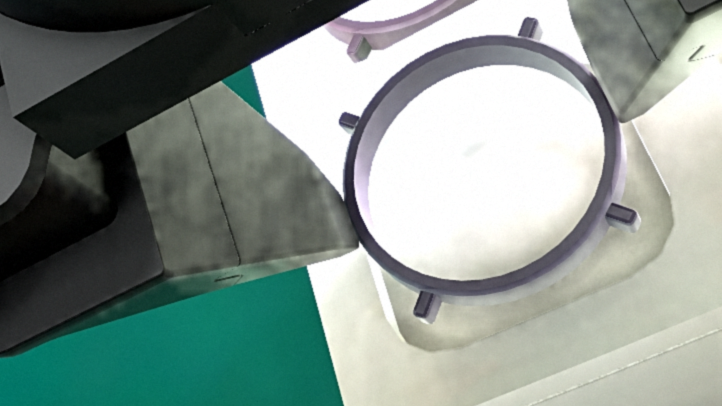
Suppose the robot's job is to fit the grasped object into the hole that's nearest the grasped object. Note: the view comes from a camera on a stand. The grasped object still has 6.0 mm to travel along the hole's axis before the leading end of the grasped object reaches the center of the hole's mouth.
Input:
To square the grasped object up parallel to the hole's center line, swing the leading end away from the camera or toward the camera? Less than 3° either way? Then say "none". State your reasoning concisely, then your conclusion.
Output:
If it were straight, the grasped object would be seen about 37° from end-on
It's seen about 26° from end-on
Its upper end leans 37 - 26 = 11° toward the camera, so its leading end points away from the camera
=> toward
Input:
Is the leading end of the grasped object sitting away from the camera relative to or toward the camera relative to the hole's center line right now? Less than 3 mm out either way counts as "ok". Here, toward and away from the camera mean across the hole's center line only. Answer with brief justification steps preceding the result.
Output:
Leading end at (484, 176), hole at (494, 189)
Gap along the axis ≈ 6.0 mm
Pushed straight in, it lands at (496, 193)
Its miss has a component of 4.4 px toward the camera
Scale that way ≈ 4.65 px/mm
Offset = 4.4 / 4.65 = 0.9 mm
=> ok
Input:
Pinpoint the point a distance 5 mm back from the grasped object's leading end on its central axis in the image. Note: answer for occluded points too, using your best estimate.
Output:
(477, 165)
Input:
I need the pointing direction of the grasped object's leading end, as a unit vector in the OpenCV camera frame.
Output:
[0.45, 0.31, 0.84]
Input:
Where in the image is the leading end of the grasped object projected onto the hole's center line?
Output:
(483, 172)
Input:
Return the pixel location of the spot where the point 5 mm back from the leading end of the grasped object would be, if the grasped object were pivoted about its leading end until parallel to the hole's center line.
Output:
(474, 161)
